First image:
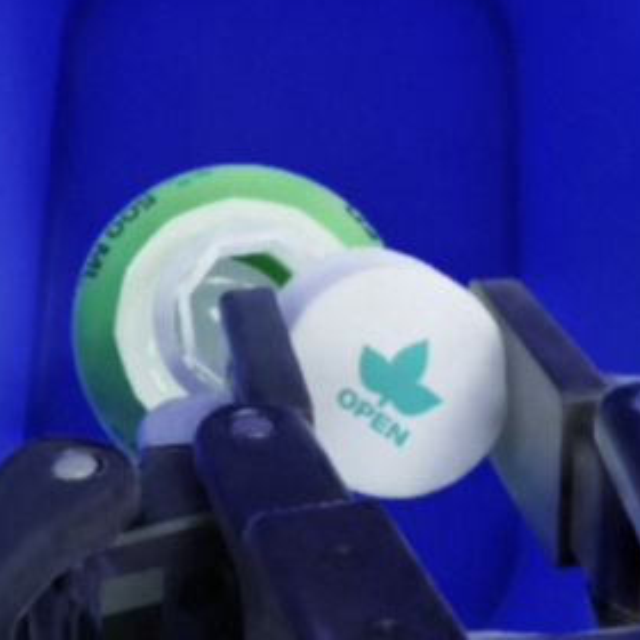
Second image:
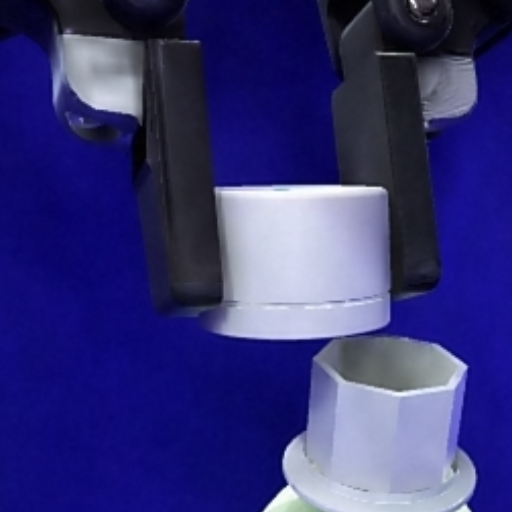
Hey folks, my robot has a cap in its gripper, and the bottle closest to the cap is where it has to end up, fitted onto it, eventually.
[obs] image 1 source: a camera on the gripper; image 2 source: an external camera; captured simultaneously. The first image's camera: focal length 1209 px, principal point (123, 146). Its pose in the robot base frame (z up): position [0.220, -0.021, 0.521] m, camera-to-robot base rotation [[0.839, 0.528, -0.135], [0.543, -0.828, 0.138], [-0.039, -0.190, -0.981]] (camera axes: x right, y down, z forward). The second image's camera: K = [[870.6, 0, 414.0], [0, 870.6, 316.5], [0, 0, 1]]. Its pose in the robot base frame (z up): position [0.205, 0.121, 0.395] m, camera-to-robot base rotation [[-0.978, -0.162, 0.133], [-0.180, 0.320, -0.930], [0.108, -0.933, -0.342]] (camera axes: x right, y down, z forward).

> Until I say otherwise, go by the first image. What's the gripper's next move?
Tilt the cap's back end 12° toward the top of the picture, pivoting on its leading end. Shift the cap 14.4 mm to the left and 6.1 mm toward the top of the picture. Then slide it straight on.
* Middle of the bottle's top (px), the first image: (259, 310)
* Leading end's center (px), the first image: (364, 351)
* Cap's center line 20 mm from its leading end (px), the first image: (394, 381)
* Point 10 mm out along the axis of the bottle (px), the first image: (264, 306)
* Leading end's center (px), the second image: (296, 321)
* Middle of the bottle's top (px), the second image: (391, 362)
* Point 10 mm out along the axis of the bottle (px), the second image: (398, 303)
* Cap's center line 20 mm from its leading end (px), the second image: (292, 193)
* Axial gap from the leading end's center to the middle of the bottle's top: 5.3 mm
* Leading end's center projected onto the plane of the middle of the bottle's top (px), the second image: (294, 352)
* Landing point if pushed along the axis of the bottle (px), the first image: (358, 352)

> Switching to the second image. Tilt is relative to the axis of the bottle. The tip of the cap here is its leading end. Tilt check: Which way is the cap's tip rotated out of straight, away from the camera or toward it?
The tip is rotated 11° toward the camera.

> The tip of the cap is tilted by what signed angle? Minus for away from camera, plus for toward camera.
+11°
